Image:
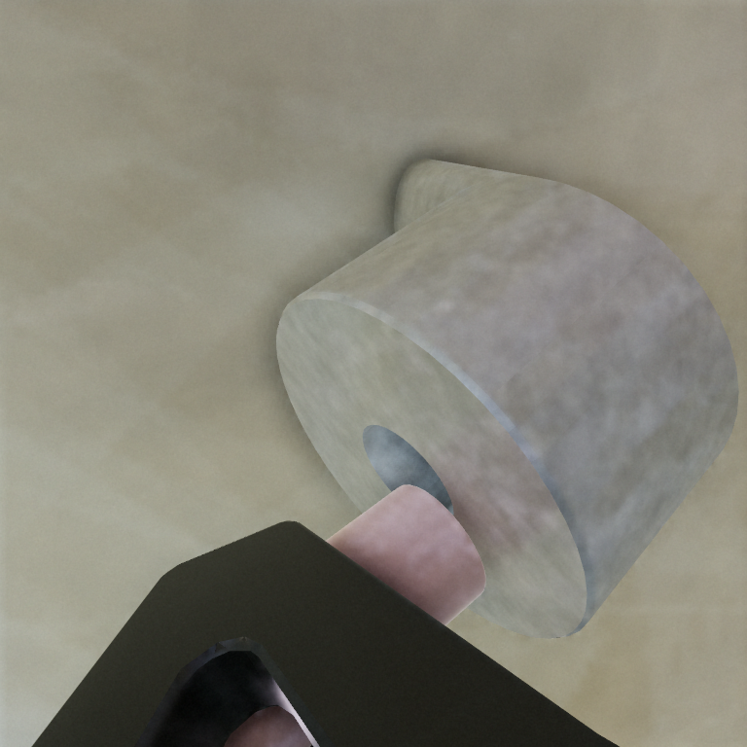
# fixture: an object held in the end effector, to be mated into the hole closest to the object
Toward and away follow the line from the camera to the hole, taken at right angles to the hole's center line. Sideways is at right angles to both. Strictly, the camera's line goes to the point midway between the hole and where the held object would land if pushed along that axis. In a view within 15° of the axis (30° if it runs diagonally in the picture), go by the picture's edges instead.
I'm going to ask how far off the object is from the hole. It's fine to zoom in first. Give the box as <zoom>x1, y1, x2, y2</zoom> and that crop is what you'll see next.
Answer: <zoom>250, 360, 590, 700</zoom>
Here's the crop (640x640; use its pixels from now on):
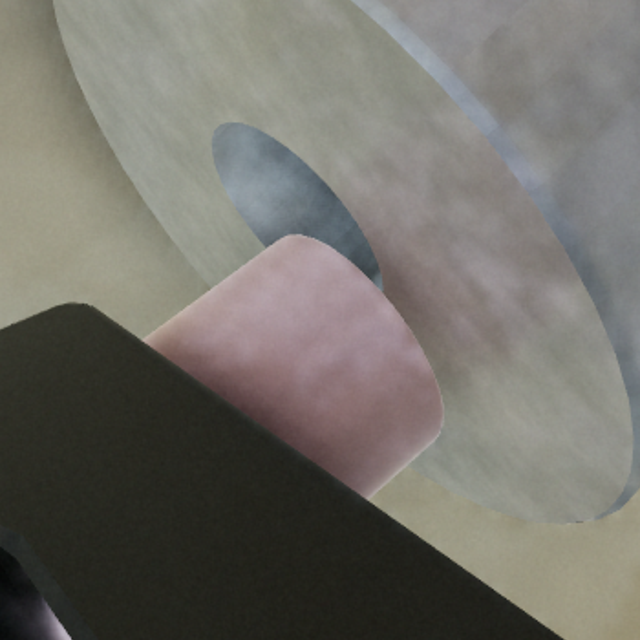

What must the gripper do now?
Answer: Tilt the object's tail end 5 degrees down in the image, pivoting on its leading end. Shift the object 7 mm up in the image and 2 mm farther from the camera. Then guide it straight in.

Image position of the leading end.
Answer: [360, 332]

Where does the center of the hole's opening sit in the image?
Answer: [293, 218]

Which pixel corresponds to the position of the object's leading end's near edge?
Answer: [399, 305]

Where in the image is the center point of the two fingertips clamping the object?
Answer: [57, 484]

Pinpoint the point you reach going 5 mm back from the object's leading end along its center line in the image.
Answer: [291, 387]

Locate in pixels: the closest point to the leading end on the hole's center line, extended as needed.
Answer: [263, 244]

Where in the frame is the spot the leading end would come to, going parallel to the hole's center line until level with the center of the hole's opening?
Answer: [390, 302]

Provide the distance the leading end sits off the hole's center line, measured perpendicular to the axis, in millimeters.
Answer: 8 mm
